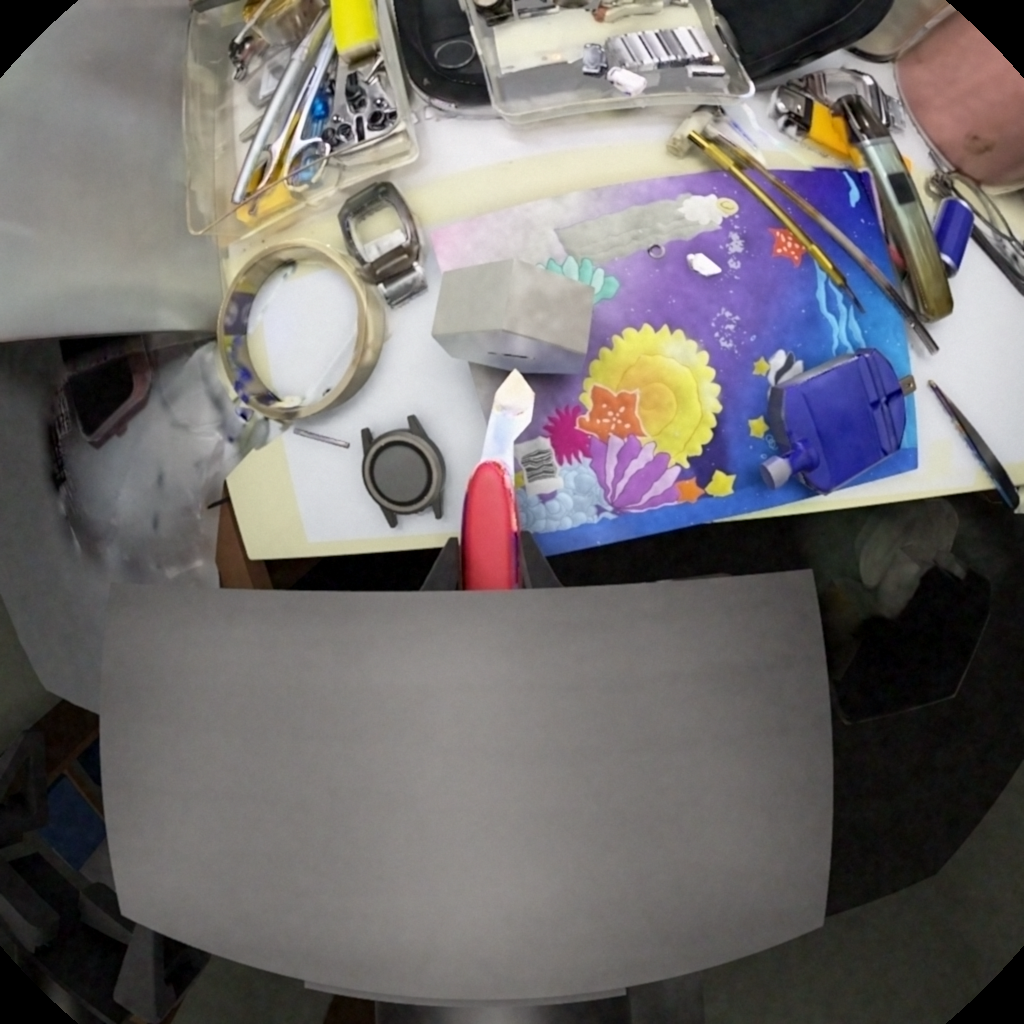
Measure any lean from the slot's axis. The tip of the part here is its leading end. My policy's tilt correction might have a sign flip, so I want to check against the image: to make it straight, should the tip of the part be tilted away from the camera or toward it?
The tip should be tilted away from the camera.
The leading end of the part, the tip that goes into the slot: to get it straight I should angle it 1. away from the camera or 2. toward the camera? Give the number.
1
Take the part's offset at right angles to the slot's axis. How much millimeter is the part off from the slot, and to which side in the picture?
2 mm to the right
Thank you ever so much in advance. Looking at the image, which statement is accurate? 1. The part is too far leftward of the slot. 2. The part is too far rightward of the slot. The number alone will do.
2
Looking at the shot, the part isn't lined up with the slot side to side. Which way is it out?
Right
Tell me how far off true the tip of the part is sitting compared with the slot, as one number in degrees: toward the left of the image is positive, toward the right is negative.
5°
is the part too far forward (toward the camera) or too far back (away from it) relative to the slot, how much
too far back, 5 mm
